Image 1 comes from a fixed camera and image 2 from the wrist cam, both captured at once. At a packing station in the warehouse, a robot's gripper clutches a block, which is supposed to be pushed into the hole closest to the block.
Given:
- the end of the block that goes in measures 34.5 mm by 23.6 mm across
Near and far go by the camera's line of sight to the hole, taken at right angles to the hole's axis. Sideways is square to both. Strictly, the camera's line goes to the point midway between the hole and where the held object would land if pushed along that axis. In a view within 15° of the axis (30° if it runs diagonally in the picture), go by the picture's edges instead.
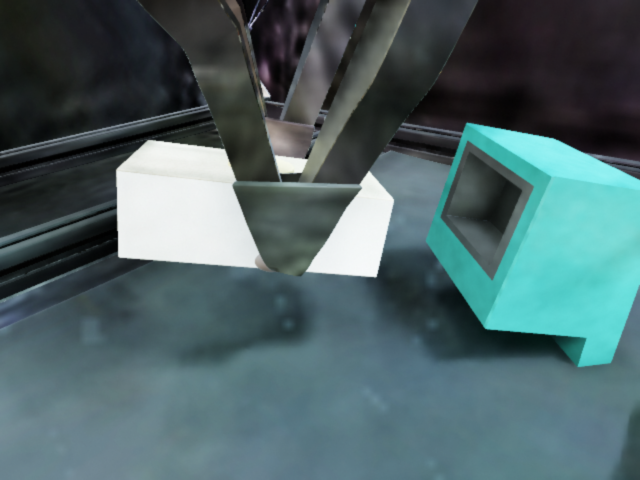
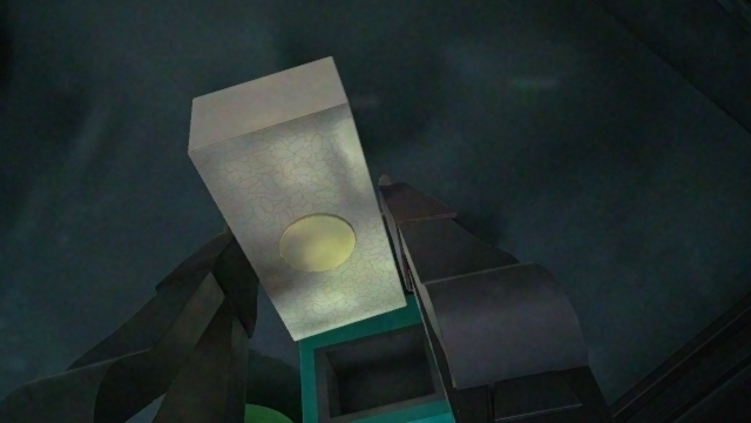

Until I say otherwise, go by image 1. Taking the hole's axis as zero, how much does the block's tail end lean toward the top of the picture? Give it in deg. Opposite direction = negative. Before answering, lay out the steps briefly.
Leading end at [370, 217]
50 mm back along its center line: [205, 200]
If it were straight, that would be at [205, 195]
The difference has a component of 5.1 px toward the bottom of the picture
At about 3.46 px/mm, that's 5.1 / 3.46 = 1.5 mm
Its tail end leans asin(1.5 / 50) = 2° that way, so its leading end points toward the top of the picture
=> -2
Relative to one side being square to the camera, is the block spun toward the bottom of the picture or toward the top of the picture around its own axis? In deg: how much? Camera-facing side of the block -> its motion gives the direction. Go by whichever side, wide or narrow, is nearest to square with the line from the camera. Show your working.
Across its leading end, its midline runs from [363, 251] to [378, 181]
Square to the camera, that would run from [366, 255] to [374, 179]
So it's rolled about 19° toward the bottom of the picture
=> 19° down
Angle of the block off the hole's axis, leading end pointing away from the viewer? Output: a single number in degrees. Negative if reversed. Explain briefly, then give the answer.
If it were straight, the block would be seen about 73° from end-on
It's seen about 73° from end-on
Its tail end leans 73 - 73 = 0°
=> 0
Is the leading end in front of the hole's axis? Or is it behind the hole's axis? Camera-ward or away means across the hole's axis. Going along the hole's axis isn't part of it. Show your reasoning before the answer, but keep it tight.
Image 1: leading end at [370, 217], hole at [478, 204]
Image 2: leading end at [344, 293], hole at [377, 372]
Let g be the gap along the axis, d the offset away from image 1's camera, and s the offset downward in image 1
s ≈ 8.7 mm
In image 1 it looks 30.5 mm out along the axis: 0.87 g + 0.5 d - 0.02 s = 30.5
In image 2 it looks 0.1 mm across the axis (right is positive): 0.99 d - 0.16 s = 0.1
Solving: g = 34.4 mm, d = 1.5 mm
=> Behind
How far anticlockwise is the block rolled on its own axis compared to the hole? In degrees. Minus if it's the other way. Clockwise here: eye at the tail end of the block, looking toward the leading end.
5
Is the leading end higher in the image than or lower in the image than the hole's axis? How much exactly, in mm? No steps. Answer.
8.7 mm lower
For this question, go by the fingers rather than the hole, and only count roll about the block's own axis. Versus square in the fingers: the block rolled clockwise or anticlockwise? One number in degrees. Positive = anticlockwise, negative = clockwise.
6
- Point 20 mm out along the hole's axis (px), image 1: [420, 196]
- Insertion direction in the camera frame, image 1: [0.97, 0.12, 0.20]
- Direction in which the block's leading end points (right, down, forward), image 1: [0.98, 0.09, 0.18]
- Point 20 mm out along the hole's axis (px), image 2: [364, 341]
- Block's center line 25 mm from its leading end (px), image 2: [321, 238]
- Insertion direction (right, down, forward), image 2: [0.21, 0.69, 0.69]
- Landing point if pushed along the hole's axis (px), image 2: [368, 351]
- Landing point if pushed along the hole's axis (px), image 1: [471, 231]
